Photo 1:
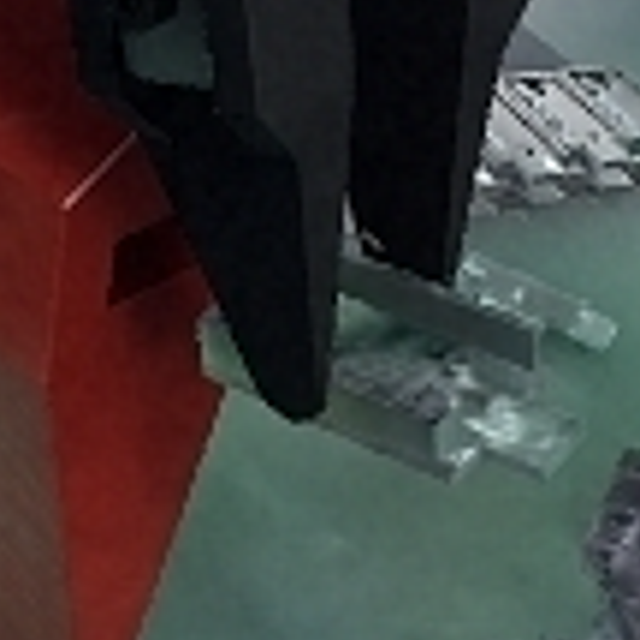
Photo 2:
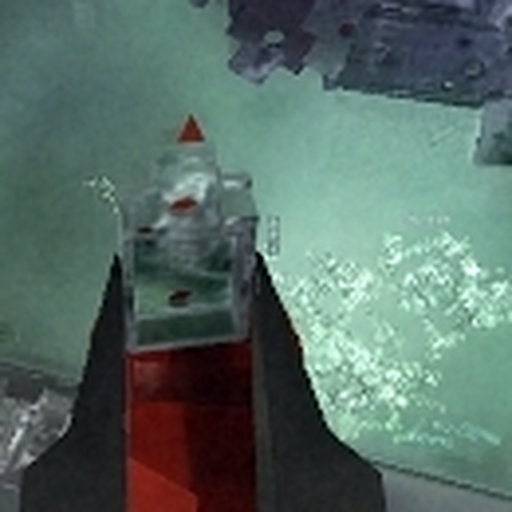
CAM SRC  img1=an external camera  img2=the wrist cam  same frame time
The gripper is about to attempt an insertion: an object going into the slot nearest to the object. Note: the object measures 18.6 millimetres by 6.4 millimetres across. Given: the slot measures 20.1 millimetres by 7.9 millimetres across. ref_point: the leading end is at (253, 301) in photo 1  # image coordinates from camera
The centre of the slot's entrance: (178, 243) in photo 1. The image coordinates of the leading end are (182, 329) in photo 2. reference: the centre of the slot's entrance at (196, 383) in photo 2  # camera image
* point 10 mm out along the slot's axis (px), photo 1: (252, 290)
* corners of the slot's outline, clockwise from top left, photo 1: (115, 240), (247, 182), (235, 246), (106, 308)
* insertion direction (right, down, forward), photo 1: [-0.80, -0.53, 0.30]
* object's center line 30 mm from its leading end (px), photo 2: (186, 200)
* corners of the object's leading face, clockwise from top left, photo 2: (121, 318), (237, 305), (246, 340), (126, 353)
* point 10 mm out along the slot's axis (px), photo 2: (198, 338)
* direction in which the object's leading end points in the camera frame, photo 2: [0.05, 0.76, 0.65]
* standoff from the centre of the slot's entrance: 8.9 mm
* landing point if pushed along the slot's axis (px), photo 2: (181, 369)
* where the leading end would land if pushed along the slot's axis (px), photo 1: (189, 260)
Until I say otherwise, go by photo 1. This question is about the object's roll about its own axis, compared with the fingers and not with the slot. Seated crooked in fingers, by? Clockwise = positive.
-7.3°
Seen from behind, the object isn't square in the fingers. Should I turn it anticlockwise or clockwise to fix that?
clockwise
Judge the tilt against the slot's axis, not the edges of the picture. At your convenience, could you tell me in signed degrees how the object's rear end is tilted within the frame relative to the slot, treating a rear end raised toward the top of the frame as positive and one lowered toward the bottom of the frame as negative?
+8.3°
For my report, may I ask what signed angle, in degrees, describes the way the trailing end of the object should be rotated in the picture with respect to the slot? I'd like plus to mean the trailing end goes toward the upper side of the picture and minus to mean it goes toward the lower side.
-8.3°
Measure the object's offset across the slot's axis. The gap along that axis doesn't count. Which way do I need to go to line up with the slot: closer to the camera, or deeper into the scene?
Closer to the camera.
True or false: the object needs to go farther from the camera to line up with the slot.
False
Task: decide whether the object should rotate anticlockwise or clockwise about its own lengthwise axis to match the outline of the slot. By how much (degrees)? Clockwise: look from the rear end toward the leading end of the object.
clockwise, 10.3°
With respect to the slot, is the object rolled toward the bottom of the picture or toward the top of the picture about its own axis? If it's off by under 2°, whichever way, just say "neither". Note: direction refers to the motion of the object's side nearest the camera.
down
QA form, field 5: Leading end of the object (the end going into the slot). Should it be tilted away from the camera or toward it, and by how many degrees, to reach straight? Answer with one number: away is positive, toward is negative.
-5.7°
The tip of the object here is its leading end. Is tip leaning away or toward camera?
away
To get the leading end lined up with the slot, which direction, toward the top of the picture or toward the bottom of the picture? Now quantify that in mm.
up, 0.9 mm
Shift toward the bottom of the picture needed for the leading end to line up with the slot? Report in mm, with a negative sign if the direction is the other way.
-0.9
